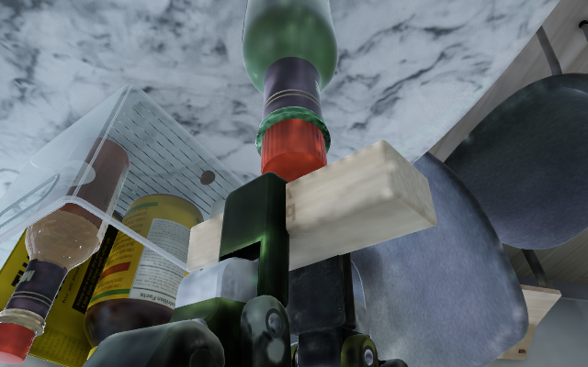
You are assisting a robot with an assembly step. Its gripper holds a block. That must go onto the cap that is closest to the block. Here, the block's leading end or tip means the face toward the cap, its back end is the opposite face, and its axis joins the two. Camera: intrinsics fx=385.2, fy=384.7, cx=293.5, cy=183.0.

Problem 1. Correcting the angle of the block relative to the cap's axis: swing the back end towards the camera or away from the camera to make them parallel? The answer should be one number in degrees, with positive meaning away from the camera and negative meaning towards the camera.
-13
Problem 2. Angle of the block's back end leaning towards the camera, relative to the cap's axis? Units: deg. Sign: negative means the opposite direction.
-13
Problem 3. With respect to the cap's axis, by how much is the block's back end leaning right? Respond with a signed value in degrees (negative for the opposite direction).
0
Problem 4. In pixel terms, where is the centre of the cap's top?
(294, 177)
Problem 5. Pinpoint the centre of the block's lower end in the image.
(295, 203)
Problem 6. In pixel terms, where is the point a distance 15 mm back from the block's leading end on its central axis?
(297, 248)
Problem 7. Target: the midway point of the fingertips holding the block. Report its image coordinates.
(287, 202)
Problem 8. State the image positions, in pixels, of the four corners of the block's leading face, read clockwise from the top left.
(189, 226), (381, 133), (426, 174), (243, 246)
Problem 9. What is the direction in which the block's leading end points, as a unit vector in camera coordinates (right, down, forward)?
[-0.02, -0.85, 0.52]
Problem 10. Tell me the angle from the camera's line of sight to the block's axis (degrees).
61°
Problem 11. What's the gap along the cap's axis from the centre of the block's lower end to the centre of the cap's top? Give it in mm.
12 mm
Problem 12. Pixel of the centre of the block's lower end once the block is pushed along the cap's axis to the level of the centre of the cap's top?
(295, 176)
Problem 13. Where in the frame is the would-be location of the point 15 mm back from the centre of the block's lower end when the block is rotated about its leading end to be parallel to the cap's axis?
(296, 242)
